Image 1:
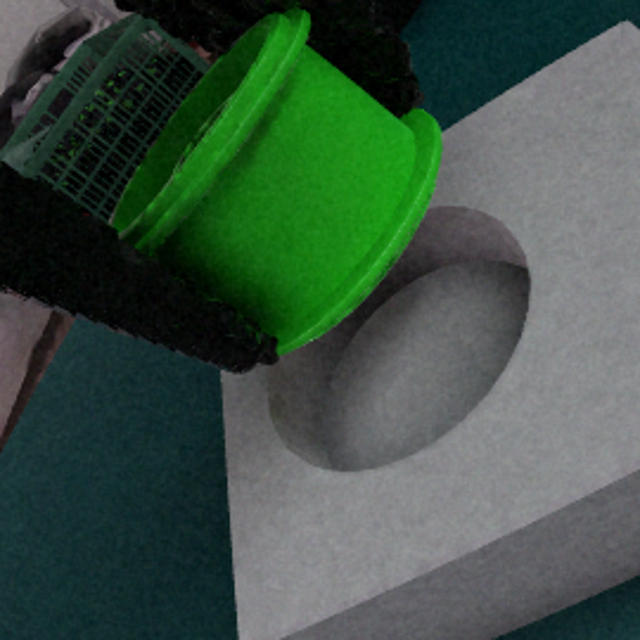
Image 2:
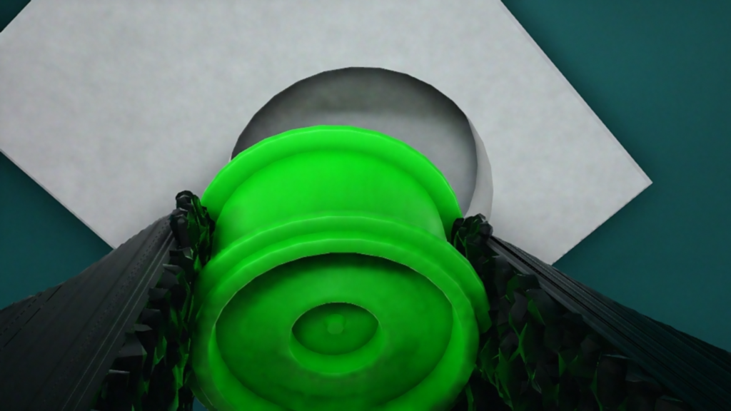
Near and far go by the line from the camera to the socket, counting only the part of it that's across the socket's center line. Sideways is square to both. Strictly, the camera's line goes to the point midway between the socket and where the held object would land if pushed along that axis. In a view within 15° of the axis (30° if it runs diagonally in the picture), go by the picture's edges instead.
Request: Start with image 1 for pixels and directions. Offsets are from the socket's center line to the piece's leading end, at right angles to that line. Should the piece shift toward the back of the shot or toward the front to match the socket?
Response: Toward the front
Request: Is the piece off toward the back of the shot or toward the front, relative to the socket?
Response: Toward the back
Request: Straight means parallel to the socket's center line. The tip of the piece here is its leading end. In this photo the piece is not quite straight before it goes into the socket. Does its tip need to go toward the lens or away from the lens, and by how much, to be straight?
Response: Away from the lens, 11°
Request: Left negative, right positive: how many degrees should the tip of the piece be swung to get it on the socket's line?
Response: -7°
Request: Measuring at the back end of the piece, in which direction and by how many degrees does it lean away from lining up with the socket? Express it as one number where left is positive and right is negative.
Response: +7°
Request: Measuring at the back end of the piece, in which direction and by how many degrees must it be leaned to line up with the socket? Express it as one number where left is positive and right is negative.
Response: -7°
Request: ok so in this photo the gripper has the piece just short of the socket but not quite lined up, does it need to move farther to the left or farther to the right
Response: farther to the left
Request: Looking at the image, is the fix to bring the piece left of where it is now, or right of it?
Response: The fix is to bring it left.
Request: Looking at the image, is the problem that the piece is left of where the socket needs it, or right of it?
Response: It's right of it.
